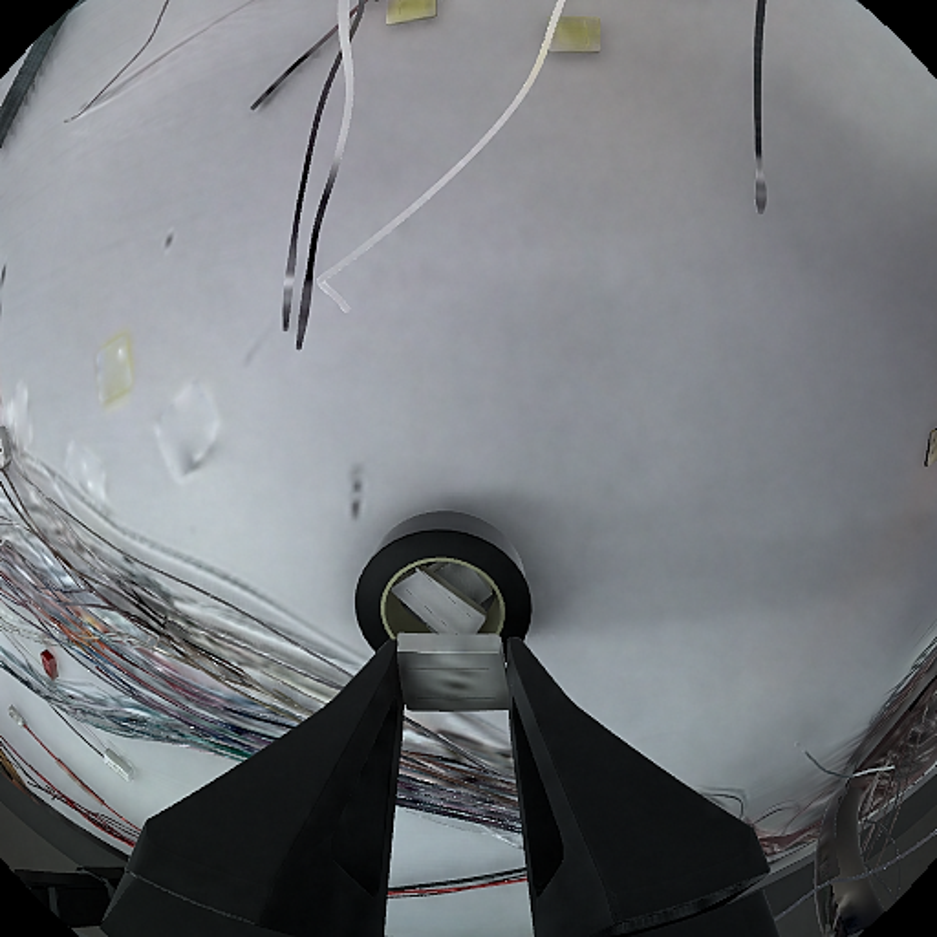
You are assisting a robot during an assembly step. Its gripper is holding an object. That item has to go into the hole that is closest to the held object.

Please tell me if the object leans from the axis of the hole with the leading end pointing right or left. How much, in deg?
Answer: Left, 1°
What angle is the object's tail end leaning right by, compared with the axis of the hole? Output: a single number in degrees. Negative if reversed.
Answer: 1
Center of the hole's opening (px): (442, 614)
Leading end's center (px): (455, 663)
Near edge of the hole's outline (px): (446, 561)
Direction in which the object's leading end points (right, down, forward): [-0.01, -0.21, 0.98]
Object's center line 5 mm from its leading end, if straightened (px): (454, 674)
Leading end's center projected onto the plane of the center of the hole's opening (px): (458, 614)
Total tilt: 2°
